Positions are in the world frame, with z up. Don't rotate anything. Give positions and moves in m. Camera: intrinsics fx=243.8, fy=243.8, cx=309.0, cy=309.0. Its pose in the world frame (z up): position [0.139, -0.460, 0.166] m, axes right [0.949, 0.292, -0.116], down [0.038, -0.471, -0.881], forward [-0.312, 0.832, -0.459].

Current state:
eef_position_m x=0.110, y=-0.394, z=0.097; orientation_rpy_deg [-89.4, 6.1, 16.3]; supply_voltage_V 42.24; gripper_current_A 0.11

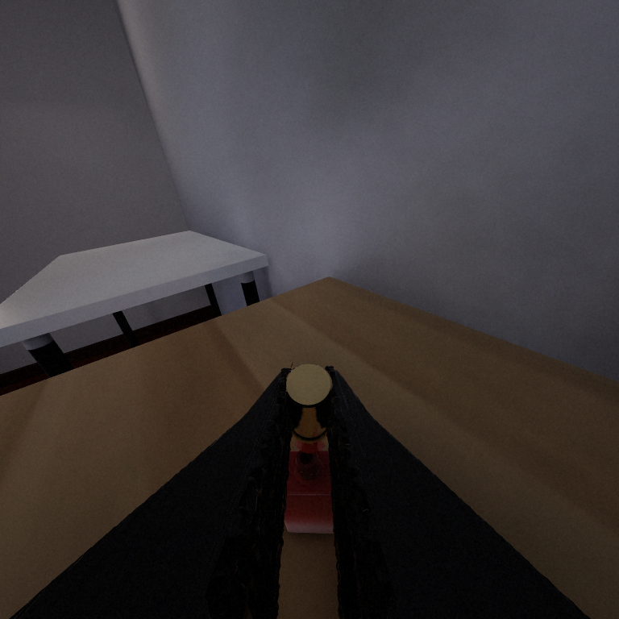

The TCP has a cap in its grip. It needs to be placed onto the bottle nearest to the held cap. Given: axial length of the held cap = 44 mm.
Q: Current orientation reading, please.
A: [-89.4, 6.1, 16.3]
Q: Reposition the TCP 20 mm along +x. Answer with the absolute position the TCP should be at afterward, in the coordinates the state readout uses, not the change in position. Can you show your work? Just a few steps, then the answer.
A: Now at x=0.110, y=-0.394, z=0.097
Move by x=0.020, y=0.000, z=0.000
x: 0.110 + 0.020 = 0.130
y: -0.394 + 0.000 = -0.394
z: 0.097 + 0.000 = 0.097
=> x=0.130, y=-0.394, z=0.097
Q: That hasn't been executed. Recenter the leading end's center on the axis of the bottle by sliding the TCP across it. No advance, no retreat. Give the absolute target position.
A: x=0.106, y=-0.395, z=0.097
